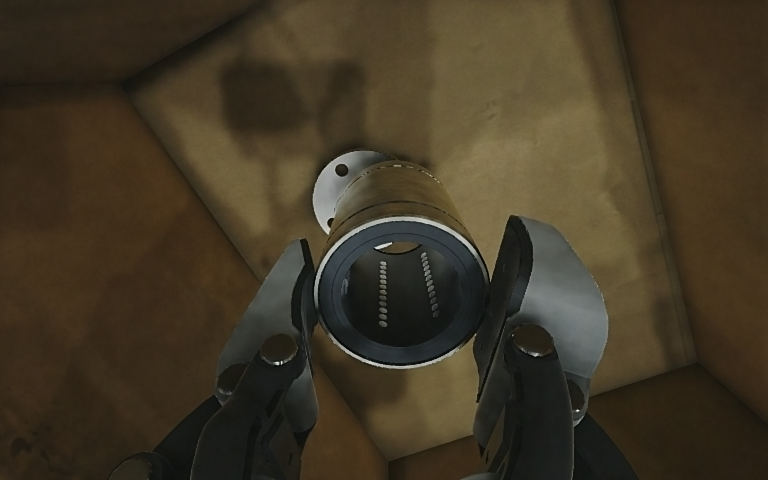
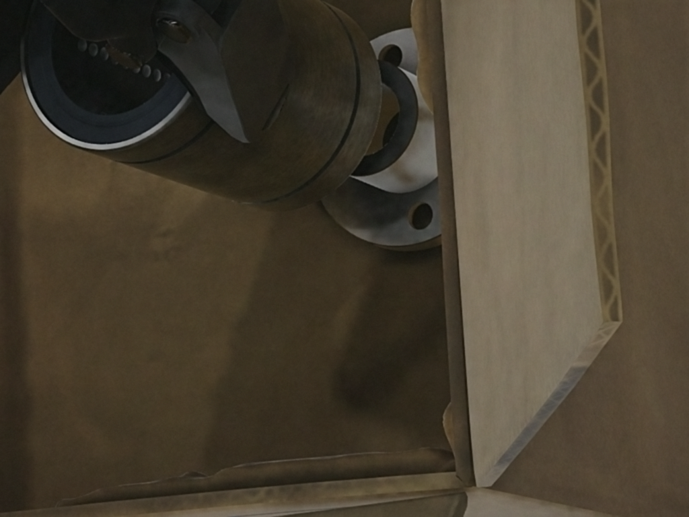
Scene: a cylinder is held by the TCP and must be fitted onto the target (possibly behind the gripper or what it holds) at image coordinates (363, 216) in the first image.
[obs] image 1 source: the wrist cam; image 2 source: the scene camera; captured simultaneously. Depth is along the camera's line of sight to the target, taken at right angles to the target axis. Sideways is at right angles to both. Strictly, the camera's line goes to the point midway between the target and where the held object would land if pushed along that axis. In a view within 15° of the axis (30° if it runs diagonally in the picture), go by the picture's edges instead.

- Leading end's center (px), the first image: (395, 216)
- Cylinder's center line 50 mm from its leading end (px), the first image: (399, 267)
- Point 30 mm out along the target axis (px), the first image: (360, 241)
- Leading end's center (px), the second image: (288, 105)
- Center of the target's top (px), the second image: (364, 117)
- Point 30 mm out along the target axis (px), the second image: (299, 87)
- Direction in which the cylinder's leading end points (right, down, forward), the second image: [0.50, 0.16, 0.85]
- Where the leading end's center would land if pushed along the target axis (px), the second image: (310, 115)
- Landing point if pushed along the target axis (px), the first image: (394, 209)
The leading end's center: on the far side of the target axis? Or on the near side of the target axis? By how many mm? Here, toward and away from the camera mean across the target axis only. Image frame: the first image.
Near side, 3.9 mm
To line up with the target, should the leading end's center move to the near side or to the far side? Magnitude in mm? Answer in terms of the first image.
Far side, 3.9 mm
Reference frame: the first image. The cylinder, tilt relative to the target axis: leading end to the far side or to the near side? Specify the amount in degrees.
Far side, 1°
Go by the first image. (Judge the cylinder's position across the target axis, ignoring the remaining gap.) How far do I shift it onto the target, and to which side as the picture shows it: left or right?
14.6 mm to the left
